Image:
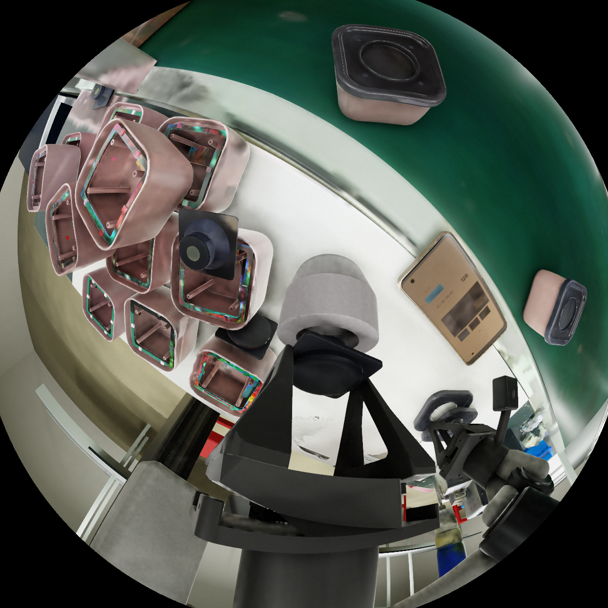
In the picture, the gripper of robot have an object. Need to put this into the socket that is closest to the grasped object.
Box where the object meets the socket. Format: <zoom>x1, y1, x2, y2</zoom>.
<zoom>260, 300, 370, 410</zoom>
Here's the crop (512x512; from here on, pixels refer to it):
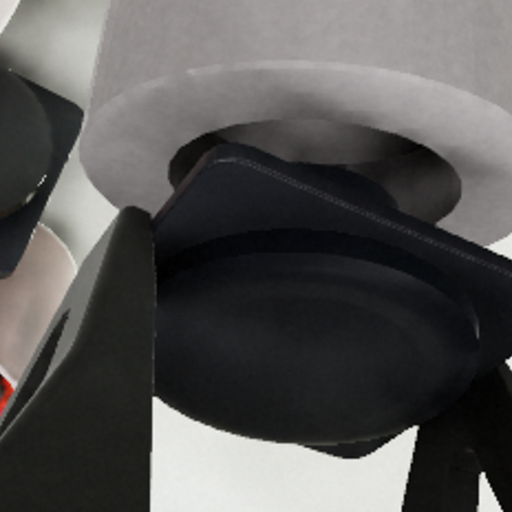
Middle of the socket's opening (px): (314, 189)
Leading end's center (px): (309, 225)
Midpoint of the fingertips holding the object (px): (301, 307)
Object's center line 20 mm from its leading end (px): (302, 339)
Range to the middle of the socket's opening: 15.4 cm
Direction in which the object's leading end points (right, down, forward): [0.11, -0.62, 0.77]
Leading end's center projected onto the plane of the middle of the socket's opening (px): (312, 189)
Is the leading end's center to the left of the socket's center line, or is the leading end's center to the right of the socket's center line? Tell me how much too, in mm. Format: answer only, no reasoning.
0 mm
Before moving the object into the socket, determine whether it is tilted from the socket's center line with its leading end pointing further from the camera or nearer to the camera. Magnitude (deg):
Further, 18°
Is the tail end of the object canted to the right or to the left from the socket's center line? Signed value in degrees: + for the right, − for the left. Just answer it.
1
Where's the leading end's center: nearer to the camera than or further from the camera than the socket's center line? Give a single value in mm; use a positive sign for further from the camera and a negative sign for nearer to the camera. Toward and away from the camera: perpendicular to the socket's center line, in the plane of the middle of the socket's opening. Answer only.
0
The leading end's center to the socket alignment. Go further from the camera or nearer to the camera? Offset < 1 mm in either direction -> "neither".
neither
